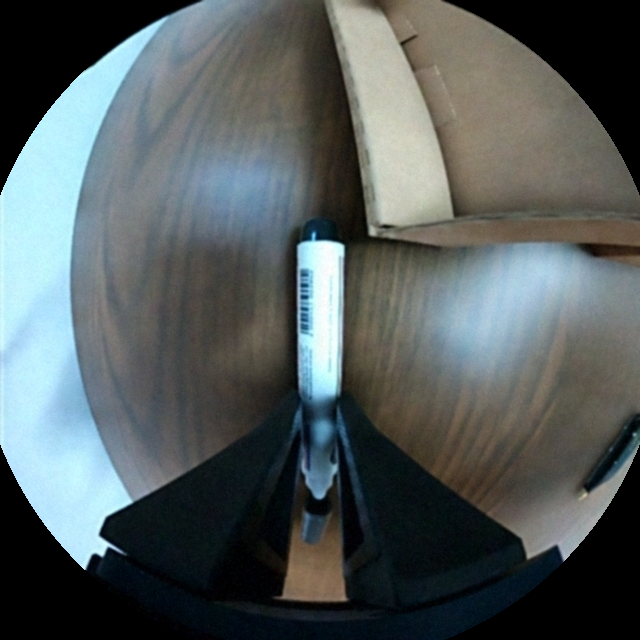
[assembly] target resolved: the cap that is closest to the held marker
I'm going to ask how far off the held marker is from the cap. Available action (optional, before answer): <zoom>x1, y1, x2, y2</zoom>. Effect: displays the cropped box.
<zoom>280, 440, 380, 540</zoom>
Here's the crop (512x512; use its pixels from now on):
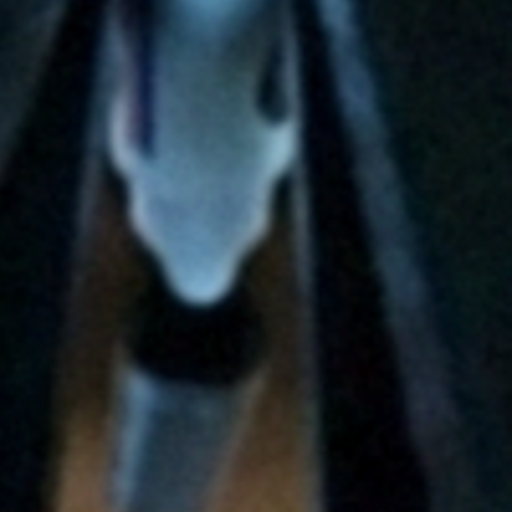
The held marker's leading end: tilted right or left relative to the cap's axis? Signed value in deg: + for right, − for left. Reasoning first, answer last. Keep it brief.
Leading end at (199, 317)
30 mm back along its center line: (201, 125)
If it were straight, that would be at (238, 130)
The difference has a component of 37.2 px left
At about 11.31 px/mm, that's 37.2 / 11.31 = 3.3 mm
Its tail end leans asin(3.3 / 30) = 6° that way, so its leading end points right
=> +6
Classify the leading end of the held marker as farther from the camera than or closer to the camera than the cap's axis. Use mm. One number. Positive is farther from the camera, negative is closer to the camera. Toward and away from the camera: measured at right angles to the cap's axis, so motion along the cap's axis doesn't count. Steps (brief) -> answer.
Leading end at (199, 317), cap at (195, 335)
Gap along the axis ≈ 1.5 mm
Pushed straight in, it lands at (198, 324)
Its miss has a component of 11.4 px farther from the camera
Scale that way ≈ 7.2 px/mm
Offset = 11.4 / 7.2 = 1.6 mm
=> +1.6
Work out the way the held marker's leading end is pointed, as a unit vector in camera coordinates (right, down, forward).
[-0.01, 0.99, 0.16]
